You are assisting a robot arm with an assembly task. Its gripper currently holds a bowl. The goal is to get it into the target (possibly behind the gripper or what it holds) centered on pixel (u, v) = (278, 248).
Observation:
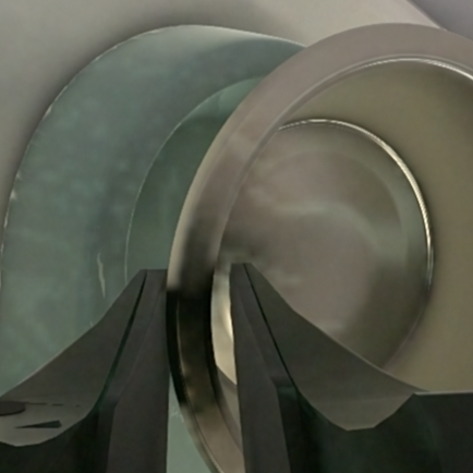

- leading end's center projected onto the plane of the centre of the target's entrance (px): (258, 248)
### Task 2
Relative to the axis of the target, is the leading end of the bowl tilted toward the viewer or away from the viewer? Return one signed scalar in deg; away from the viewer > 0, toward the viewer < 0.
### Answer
12
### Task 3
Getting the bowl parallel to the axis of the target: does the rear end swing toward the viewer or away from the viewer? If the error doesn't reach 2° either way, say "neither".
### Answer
away
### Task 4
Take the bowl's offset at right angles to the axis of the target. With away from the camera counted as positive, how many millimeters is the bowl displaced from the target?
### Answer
-9.5 mm
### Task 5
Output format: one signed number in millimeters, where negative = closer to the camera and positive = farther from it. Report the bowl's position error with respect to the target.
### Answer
-9.5
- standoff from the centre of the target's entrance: 29.9 mm
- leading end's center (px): (318, 267)
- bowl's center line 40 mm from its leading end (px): (406, 289)
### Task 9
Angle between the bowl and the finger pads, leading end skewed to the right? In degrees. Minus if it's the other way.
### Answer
-24
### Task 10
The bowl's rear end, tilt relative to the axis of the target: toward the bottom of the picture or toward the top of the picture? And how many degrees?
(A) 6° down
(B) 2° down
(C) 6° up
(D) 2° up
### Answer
D
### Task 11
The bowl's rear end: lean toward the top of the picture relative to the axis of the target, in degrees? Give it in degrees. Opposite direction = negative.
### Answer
2
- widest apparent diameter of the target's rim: 348 px
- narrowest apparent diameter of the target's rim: 255 px
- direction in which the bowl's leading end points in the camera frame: [-0.43, -0.07, 0.90]
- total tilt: 12°
